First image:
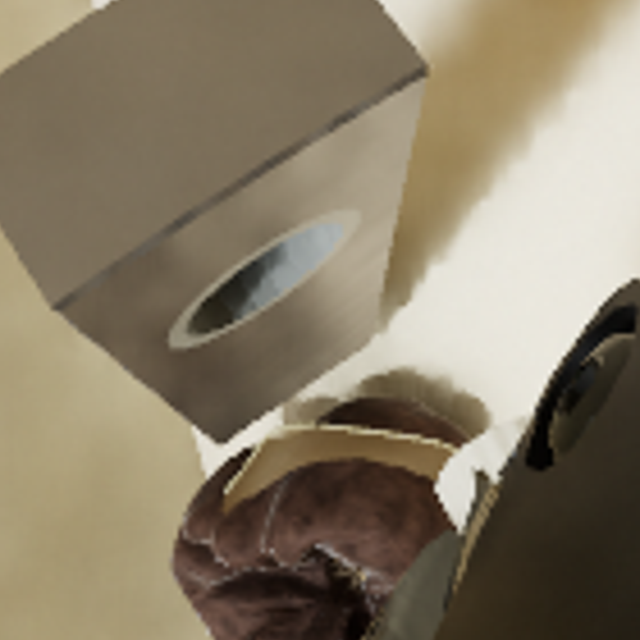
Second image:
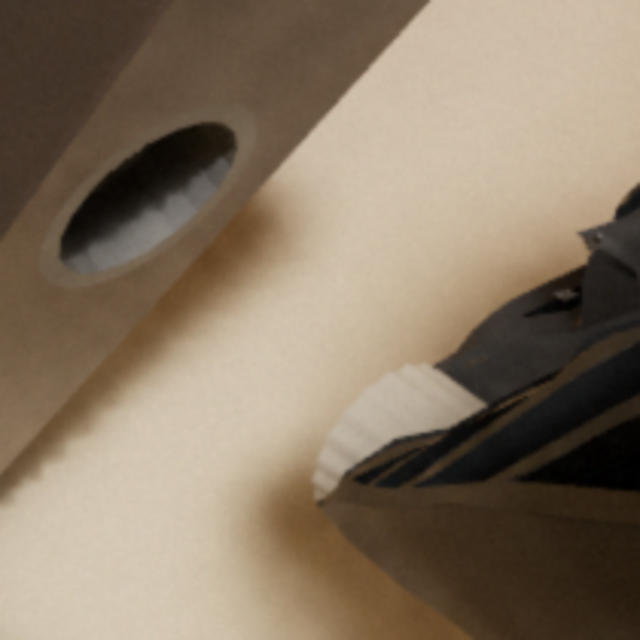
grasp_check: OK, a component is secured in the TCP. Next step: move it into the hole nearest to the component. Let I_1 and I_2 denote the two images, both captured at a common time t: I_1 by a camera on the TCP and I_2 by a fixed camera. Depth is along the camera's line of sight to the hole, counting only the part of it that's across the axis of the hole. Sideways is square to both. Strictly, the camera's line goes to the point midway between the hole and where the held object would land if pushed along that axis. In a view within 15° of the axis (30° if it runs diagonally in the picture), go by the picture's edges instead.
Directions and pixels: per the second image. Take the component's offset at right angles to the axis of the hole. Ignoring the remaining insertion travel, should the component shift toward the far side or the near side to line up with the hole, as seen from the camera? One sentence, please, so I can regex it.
It should shift toward the near side.
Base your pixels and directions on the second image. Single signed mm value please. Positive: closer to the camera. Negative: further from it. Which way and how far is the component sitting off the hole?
-9
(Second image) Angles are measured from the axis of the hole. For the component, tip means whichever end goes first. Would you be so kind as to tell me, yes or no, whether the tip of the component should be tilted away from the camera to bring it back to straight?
No
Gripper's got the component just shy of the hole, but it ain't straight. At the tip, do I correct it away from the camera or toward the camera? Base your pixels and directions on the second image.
Toward
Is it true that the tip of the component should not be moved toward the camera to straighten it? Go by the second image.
No
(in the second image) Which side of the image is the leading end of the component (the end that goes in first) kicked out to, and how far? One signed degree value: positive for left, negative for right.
16°
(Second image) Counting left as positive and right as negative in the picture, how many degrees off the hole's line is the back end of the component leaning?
-16°
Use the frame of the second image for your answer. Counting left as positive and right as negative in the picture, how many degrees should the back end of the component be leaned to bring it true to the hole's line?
16°
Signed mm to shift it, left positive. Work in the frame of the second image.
4 mm
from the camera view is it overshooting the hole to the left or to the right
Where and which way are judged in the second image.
to the right
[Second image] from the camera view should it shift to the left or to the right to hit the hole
to the left
